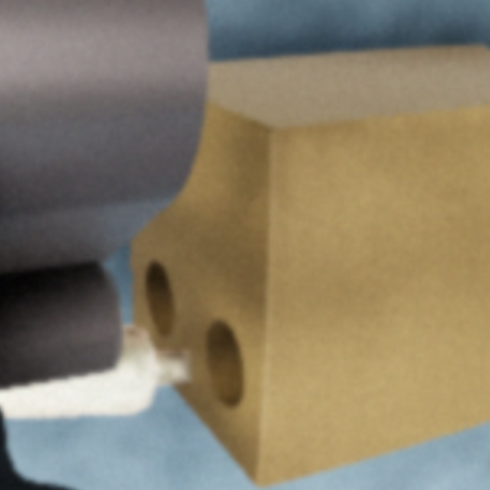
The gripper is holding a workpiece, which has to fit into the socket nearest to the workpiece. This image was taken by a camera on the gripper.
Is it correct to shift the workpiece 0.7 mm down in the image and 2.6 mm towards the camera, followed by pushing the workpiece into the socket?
No. That move goes the wrong way. Swing the workpiece's tail end 8 degrees down in the image and 13 degrees towards the camera, pivoting on its leading end. Move the workpiece 0.7 mm down in the image and 2.6 mm away from the camera. Then guide it straight in.
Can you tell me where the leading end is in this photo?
(188, 366)
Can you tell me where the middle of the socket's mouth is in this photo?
(224, 364)
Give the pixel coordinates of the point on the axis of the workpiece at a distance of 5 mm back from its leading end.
(153, 368)
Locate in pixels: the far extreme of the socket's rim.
(208, 367)
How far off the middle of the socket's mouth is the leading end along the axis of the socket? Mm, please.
6.6 mm
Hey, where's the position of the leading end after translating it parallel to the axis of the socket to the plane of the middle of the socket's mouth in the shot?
(230, 358)
